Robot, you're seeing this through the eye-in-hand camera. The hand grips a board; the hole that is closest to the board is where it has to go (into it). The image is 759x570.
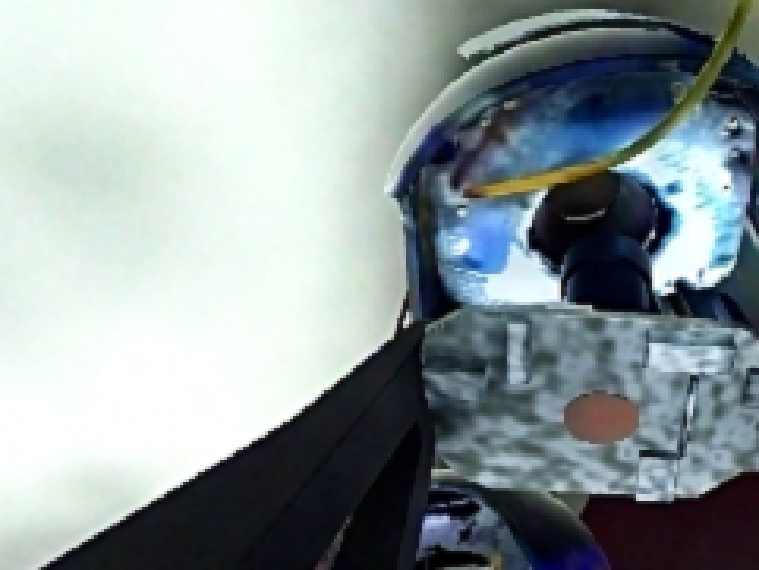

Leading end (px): (607, 267)
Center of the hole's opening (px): (595, 225)
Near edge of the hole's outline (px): (578, 173)
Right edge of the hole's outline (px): (656, 205)
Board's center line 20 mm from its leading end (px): (604, 349)
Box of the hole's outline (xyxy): [532, 171, 657, 276]
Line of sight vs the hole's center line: 36°
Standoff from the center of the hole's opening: 10.7 mm
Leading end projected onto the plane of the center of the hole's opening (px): (596, 233)
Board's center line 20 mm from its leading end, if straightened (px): (632, 344)
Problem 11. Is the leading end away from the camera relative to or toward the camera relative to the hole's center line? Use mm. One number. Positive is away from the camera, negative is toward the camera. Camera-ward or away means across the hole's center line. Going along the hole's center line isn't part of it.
1.8
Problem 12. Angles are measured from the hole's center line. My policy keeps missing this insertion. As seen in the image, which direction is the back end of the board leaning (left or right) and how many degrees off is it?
Left, 13 degrees
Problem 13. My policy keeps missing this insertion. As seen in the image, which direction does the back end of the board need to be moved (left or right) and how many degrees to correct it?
Right, 13 degrees
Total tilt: 13°
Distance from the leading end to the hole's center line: 1.8 mm
